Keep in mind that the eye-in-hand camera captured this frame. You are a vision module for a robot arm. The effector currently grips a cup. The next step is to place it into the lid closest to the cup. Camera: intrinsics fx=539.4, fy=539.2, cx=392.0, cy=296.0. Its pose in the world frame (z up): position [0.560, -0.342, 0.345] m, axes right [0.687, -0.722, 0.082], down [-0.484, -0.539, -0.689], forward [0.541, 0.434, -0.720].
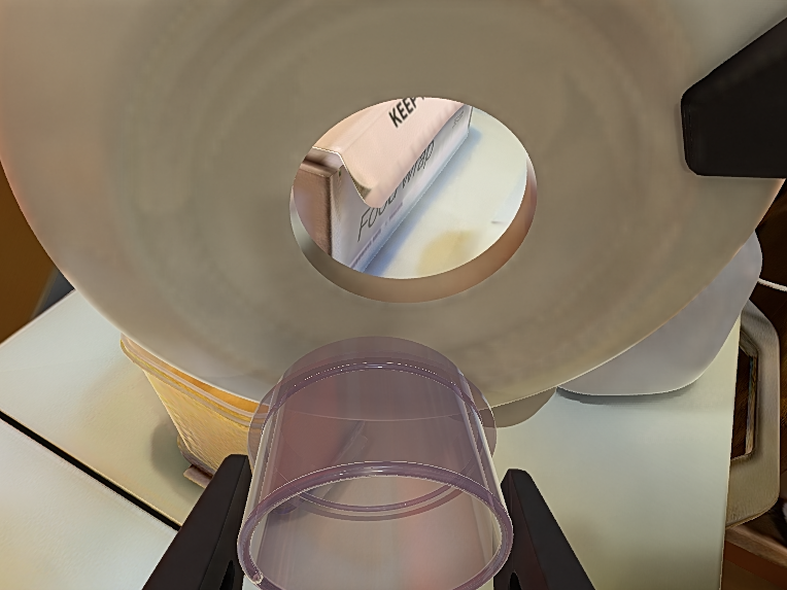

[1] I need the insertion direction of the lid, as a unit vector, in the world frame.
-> [0.68, 0.73, -0.04]
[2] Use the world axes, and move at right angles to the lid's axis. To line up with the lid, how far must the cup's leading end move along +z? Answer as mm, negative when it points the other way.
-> 34.3
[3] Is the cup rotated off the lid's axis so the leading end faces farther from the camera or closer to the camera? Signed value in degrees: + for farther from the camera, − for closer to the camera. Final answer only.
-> 9
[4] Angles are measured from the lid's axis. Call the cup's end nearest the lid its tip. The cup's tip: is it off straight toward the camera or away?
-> Away, by 9°.
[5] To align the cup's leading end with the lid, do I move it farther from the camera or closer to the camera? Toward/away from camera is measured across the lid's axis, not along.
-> closer
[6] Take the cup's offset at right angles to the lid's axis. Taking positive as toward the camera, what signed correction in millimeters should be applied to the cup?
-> +33.1 mm
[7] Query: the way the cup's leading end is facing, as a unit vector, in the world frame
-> [0.68, 0.71, -0.19]
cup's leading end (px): [372, 413]
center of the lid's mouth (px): [417, 237]
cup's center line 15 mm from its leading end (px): [374, 477]
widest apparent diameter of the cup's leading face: 202 px
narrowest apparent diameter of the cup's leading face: 139 px
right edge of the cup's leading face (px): [472, 404]
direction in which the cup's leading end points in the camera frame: [-0.06, -0.58, 0.81]
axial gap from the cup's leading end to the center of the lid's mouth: 13.1 mm
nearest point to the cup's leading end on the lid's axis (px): [425, 289]
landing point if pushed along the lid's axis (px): [370, 362]
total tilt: 9°
